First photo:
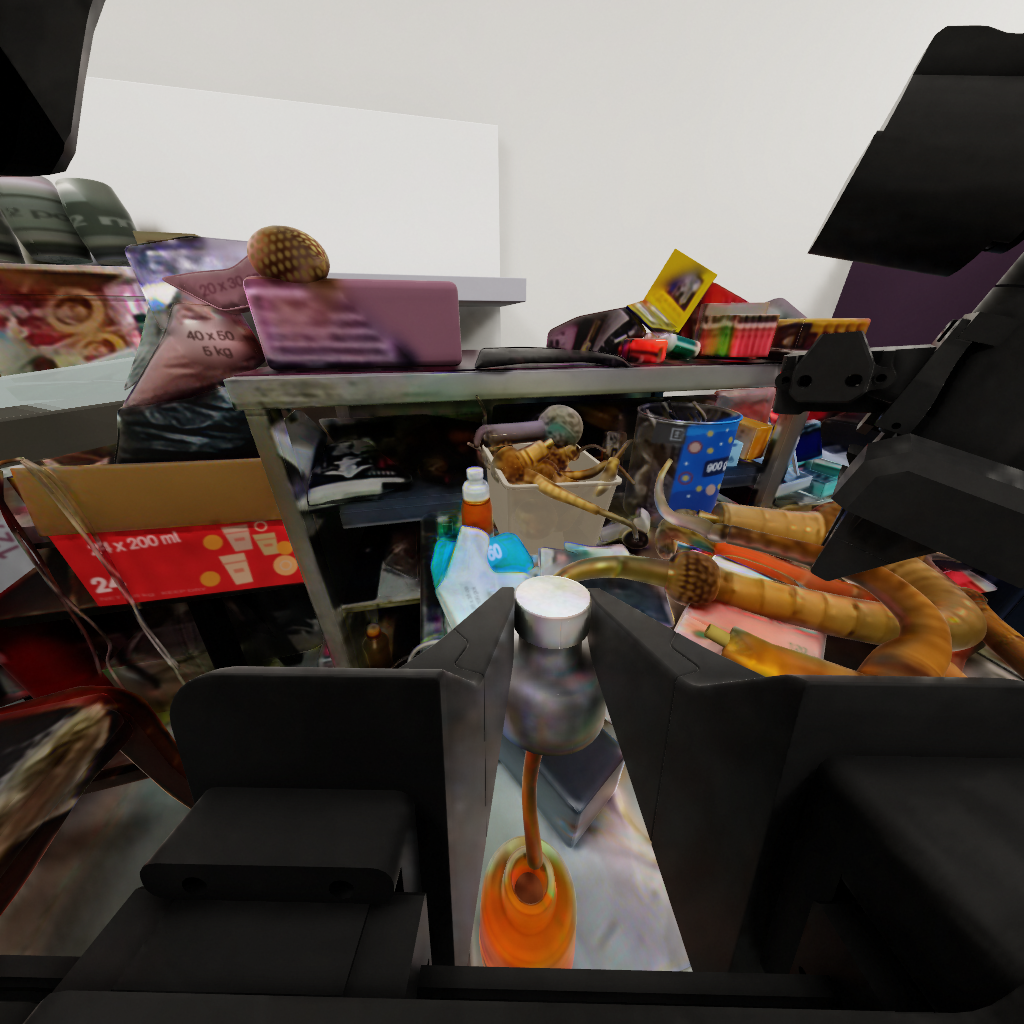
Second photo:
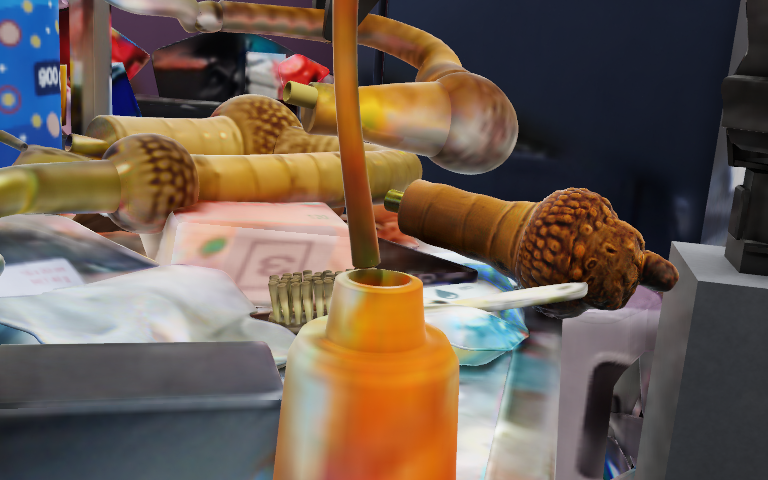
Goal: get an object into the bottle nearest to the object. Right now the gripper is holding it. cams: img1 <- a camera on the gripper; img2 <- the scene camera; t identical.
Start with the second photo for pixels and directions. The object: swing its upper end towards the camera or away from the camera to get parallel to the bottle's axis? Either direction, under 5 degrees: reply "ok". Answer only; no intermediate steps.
ok

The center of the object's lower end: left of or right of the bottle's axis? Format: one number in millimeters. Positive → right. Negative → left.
-3

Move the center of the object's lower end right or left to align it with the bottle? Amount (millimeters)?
Right, 3 mm

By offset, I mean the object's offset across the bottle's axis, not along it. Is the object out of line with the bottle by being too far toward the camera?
No

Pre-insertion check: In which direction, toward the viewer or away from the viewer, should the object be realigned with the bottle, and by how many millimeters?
Toward the viewer, 4 mm

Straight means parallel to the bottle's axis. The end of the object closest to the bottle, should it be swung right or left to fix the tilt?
It should be swung left.

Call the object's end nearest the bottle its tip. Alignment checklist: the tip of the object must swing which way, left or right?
left
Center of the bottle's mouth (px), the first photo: (529, 877)
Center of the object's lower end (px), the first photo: (534, 860)
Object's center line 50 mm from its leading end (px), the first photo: (538, 778)
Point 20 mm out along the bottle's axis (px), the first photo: (530, 856)
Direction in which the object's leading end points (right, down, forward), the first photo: [-0.01, 0.94, 0.34]
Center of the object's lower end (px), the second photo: (366, 267)
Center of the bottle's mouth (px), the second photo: (379, 277)
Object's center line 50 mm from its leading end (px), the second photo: (354, 54)
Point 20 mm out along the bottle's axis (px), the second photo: (385, 194)
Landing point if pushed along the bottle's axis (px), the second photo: (366, 271)
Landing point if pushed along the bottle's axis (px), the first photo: (534, 861)

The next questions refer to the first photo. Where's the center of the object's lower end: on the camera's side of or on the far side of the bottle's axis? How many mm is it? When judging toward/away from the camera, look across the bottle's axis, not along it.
Far side, 5 mm

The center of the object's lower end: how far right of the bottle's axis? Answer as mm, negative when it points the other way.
2
